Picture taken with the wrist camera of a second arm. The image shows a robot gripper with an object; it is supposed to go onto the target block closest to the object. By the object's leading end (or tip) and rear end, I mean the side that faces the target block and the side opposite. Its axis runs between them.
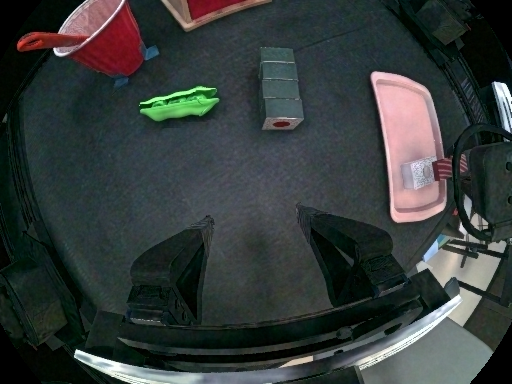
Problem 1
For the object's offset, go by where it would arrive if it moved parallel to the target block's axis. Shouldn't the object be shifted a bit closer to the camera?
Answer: Yes
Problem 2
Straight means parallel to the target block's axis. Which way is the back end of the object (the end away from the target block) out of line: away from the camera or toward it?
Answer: Toward it
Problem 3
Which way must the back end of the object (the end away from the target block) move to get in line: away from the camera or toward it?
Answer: Away from the camera
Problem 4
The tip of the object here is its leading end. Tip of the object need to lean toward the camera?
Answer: Yes
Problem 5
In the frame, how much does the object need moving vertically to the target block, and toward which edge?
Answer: 4.9 mm, toward the bottom edge
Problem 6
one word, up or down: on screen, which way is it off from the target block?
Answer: up
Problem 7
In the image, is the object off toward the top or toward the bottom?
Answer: Top
